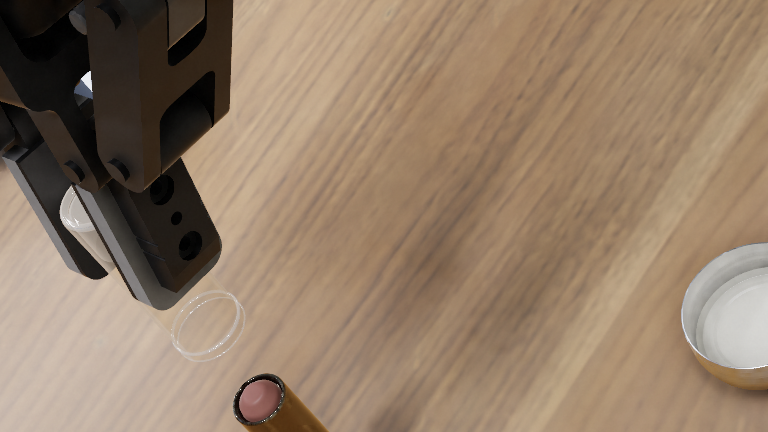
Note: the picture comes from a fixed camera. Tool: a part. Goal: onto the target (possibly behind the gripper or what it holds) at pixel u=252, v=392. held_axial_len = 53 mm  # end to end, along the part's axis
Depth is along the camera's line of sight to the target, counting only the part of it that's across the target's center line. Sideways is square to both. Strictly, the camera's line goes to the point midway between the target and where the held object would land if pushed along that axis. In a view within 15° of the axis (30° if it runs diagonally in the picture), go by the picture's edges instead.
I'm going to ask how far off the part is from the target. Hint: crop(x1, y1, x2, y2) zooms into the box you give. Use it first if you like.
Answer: crop(170, 242, 360, 432)
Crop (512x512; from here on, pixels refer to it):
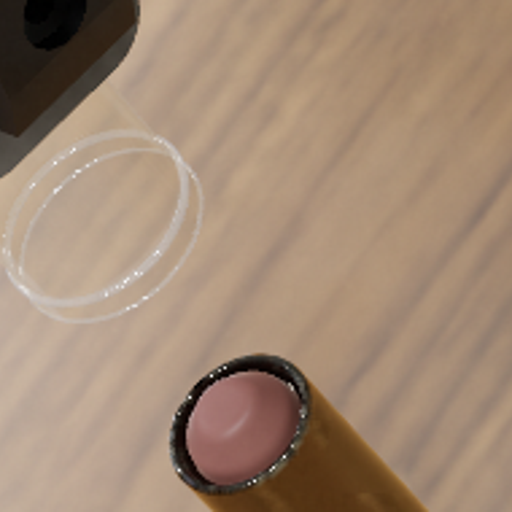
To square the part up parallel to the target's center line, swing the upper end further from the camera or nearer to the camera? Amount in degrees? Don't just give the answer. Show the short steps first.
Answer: If it were straight, the part would be seen about 45° from end-on
It's seen about 46° from end-on
Its upper end leans 46 - 45 = 1° further from the camera, so its lower end points nearer to the camera
=> 1° nearer
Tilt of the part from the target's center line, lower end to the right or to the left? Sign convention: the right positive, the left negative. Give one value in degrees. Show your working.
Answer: Lower end at (111, 235)
10 mm back along its center line: (55, 173)
If it were straight, that would be at (55, 174)
The difference has a component of 1.8 px to the right
At about 11.78 px/mm, that's 1.8 / 11.78 = 0.2 mm
Its upper end leans asin(0.2 / 10) = 1° that way, so its lower end points to the left
=> -1
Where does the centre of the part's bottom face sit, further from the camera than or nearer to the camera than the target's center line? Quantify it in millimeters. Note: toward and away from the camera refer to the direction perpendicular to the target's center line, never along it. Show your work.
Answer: Lower end at (111, 235), target at (222, 405)
Gap along the axis ≈ 32.1 mm
Pushed straight on, it lands at (281, 417)
Its miss has a component of 49.2 px nearer to the camera
Scale that way ≈ 7.95 px/mm
Offset = 49.2 / 7.95 = 6.2 mm
=> 6.2 mm nearer
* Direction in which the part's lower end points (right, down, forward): [0.41, 0.58, 0.70]
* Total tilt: 1°
